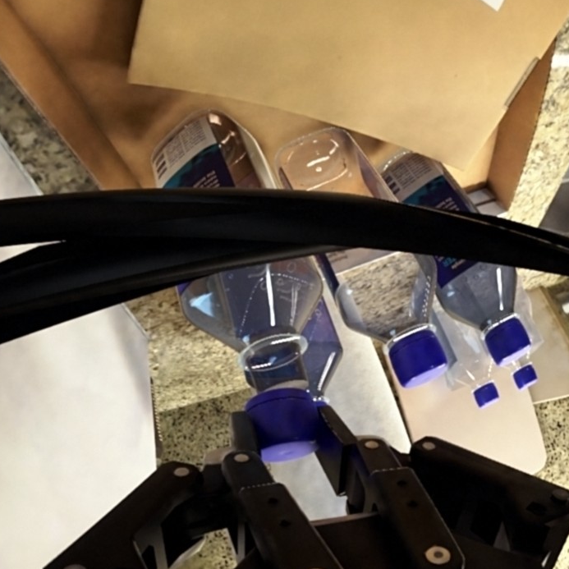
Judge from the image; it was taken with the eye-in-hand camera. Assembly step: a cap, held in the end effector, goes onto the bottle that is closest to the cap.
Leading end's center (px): (278, 402)
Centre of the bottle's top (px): (283, 391)
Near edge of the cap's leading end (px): (274, 388)
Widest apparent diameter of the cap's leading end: 70 px
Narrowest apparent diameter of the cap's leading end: 28 px
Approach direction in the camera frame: [-0.19, -0.85, 0.49]
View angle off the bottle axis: 72°
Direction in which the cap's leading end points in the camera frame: [-0.05, -0.82, 0.57]
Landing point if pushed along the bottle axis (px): (274, 389)

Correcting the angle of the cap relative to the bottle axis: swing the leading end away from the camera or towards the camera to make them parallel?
Towards

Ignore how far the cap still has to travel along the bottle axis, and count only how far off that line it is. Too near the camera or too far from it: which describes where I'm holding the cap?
Too near the camera.

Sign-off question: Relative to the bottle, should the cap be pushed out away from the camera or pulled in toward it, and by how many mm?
Out away from the camera, 6.2 mm
